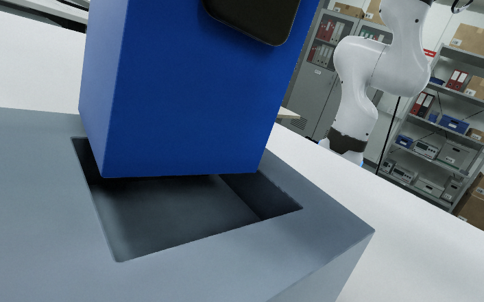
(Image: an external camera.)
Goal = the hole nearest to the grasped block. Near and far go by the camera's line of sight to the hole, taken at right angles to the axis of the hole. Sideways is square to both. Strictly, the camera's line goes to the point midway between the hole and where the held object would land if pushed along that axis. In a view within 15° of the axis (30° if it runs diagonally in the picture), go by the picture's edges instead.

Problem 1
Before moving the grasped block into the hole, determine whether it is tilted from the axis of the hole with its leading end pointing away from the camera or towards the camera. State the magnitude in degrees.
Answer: 0°

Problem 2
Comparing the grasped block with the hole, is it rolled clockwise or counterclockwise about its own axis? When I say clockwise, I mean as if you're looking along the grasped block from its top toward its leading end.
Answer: Clockwise

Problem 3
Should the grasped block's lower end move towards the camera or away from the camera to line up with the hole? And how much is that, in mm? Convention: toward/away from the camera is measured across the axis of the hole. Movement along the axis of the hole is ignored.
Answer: Towards, 17 mm

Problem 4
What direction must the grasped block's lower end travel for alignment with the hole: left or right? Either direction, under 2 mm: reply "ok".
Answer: Right

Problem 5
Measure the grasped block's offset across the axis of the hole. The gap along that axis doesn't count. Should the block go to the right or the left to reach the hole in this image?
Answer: The right
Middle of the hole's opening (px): (197, 175)
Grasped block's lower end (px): (172, 143)
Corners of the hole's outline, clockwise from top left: (69, 136), (227, 142), (304, 208), (115, 263)
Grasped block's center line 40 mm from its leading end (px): (200, 26)
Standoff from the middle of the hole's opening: 2 mm
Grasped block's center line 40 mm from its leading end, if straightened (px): (197, 25)
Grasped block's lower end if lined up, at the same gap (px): (198, 170)
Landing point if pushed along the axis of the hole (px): (171, 147)
